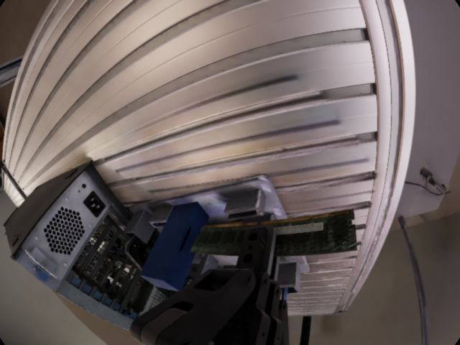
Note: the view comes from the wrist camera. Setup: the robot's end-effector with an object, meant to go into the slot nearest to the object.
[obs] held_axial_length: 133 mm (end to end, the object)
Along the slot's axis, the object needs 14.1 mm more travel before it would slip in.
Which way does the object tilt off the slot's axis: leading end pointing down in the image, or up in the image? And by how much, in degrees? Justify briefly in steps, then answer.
Leading end at (196, 238)
50 mm back along its center line: (242, 238)
If it were straight, that would be at (245, 235)
The difference has a component of 3.1 px down in the image
At about 1.25 px/mm, that's 3.1 / 1.25 = 2.5 mm
Its rear end leans asin(2.5 / 50) = 3° that way, so its leading end points up in the image
So: 3° up
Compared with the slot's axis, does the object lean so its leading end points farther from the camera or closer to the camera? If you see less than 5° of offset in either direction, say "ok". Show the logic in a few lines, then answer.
If it were straight, the object would be seen about 51° from end-on
It's seen about 44° from end-on
Its rear end leans 51 - 44 = 7° closer to the camera, so its leading end points farther from the camera
So: farther
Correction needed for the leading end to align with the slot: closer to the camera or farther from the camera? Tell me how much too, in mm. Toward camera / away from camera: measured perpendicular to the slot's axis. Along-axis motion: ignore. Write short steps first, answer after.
Leading end at (196, 238), slot at (185, 238)
Gap along the axis ≈ 14.1 mm
Pushed straight in, it lands at (185, 239)
Its miss has a component of 0.1 px closer to the camera
Scale that way ≈ 0.68 px/mm
Offset = 0.1 / 0.68 = 0.1 mm
So: 0.1 mm farther
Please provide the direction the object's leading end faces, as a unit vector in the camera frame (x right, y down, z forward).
[-0.81, 0.21, 0.55]
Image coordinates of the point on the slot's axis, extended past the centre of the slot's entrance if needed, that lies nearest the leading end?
(196, 238)
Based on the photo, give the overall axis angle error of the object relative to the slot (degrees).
8
